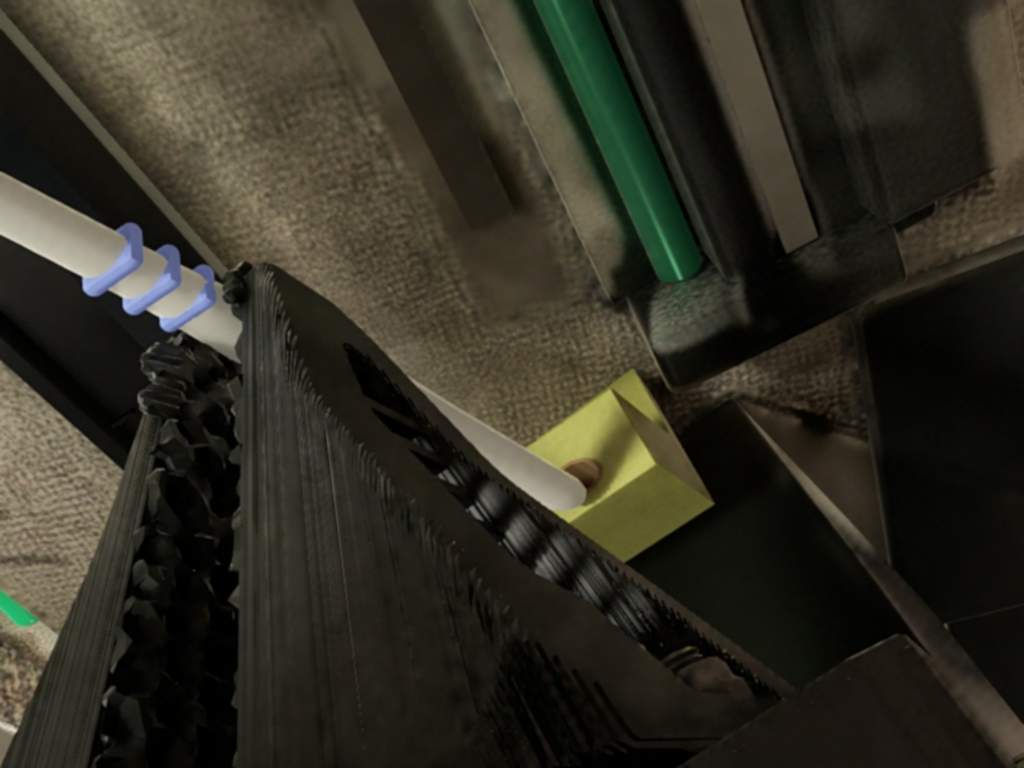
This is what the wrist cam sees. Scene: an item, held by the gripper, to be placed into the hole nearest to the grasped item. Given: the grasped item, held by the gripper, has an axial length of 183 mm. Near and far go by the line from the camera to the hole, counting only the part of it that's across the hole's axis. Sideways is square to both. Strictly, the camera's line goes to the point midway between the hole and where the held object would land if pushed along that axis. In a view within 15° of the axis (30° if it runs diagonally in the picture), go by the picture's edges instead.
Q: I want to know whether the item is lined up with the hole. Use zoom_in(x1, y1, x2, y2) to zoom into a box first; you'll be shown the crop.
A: zoom_in(470, 430, 640, 600)
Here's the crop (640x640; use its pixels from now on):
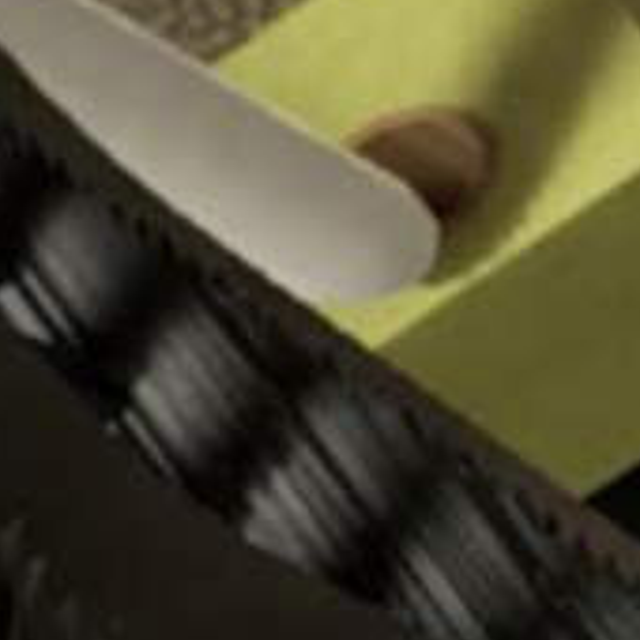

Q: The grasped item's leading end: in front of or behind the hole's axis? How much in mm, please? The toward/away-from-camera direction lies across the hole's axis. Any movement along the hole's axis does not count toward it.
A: in front, 3.9 mm

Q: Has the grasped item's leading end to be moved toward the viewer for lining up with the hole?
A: no

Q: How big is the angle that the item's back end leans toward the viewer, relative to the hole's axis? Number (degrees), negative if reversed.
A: -1

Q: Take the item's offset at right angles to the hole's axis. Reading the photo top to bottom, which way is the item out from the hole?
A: Toward the bottom

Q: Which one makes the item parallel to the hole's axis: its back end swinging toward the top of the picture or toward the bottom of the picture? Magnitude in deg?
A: down, 1°

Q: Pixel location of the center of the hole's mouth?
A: [399, 183]

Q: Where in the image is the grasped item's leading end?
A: [401, 269]

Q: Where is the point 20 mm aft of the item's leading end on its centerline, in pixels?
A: [241, 187]

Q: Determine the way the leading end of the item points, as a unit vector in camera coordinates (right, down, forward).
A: [0.48, 0.33, 0.81]

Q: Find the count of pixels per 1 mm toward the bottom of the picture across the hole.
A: 16.9

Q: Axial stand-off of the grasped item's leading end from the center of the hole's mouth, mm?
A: 2.6 mm

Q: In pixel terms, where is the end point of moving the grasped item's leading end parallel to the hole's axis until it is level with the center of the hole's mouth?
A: [419, 277]

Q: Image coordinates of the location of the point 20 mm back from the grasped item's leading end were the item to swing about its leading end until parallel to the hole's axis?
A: [245, 194]
